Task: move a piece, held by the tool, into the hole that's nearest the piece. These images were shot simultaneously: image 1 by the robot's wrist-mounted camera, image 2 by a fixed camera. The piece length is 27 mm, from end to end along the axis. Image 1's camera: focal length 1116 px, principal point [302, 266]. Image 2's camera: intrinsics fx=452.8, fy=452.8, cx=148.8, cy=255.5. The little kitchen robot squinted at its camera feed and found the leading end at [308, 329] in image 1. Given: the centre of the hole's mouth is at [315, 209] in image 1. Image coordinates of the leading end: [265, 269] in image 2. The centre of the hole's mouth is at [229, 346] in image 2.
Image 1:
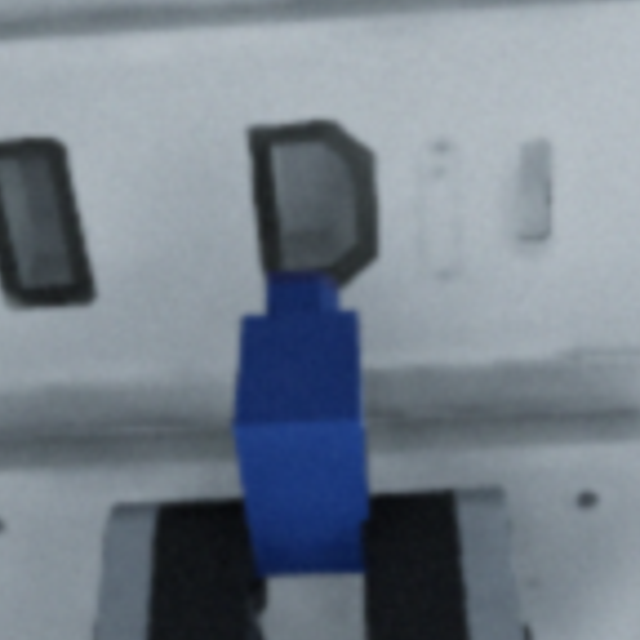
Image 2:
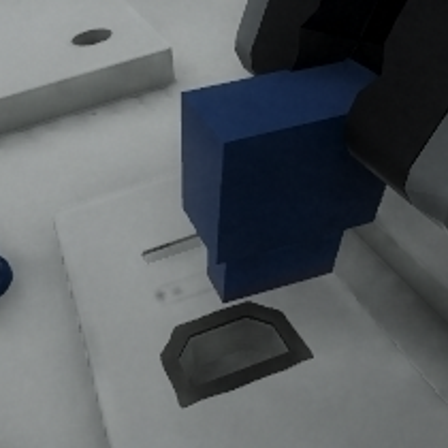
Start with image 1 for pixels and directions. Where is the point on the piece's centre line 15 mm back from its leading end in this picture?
[306, 418]

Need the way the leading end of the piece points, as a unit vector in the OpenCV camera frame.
[0.01, -0.58, 0.81]

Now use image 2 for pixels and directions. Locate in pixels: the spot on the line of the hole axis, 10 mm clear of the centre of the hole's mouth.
[227, 312]

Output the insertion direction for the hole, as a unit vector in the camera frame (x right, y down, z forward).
[0.16, 0.69, 0.71]

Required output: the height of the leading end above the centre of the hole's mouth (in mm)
19

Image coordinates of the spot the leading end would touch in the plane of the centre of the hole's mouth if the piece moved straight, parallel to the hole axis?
[263, 339]

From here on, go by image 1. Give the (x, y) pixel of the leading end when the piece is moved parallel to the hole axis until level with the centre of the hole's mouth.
[310, 251]

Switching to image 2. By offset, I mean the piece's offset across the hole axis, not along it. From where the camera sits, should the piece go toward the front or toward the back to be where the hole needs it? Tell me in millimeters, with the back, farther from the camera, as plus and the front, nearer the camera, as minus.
-2 mm

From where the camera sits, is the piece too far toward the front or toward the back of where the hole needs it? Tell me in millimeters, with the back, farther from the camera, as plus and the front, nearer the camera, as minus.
+2 mm

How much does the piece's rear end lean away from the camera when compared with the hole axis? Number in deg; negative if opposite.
2.6

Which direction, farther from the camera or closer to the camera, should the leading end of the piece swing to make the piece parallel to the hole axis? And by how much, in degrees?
2.6° farther

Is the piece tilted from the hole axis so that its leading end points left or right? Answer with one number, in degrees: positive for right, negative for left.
-4.9

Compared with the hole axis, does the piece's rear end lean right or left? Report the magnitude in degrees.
4.9° right

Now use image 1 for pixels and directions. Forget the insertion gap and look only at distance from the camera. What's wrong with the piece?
Too far from the camera.
